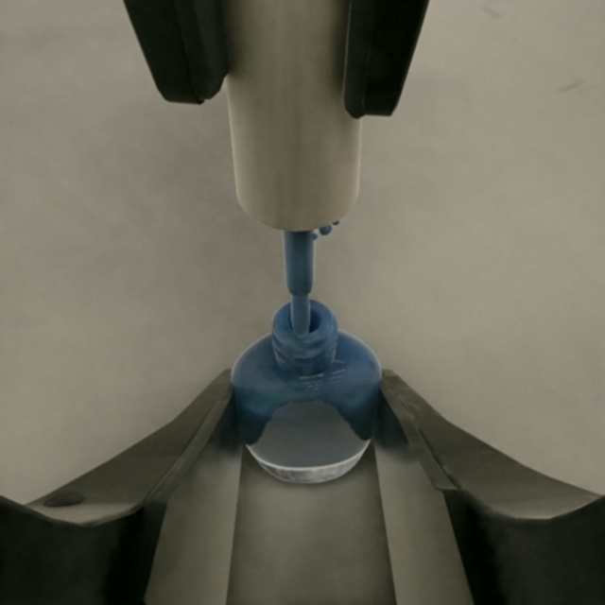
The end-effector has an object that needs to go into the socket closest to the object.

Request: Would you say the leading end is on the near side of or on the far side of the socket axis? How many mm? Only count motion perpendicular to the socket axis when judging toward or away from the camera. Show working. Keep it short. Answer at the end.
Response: Leading end at (301, 334), socket at (304, 319)
Gap along the axis ≈ 1.7 mm
Pushed straight in, it lands at (301, 340)
Its miss has a component of 20.6 px to the near side
Scale that way ≈ 4.36 px/mm
Offset = 20.6 / 4.36 = 4.7 mm
Final answer: 4.7 mm to the near side
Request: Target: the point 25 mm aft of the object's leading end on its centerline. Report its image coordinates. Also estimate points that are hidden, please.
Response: (298, 237)
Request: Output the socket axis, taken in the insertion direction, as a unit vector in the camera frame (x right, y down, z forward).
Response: [0.01, 0.63, 0.78]
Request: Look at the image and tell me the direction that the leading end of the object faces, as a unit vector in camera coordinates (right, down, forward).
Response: [0.01, 0.62, 0.78]
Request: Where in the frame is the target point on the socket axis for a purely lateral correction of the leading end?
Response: (304, 314)
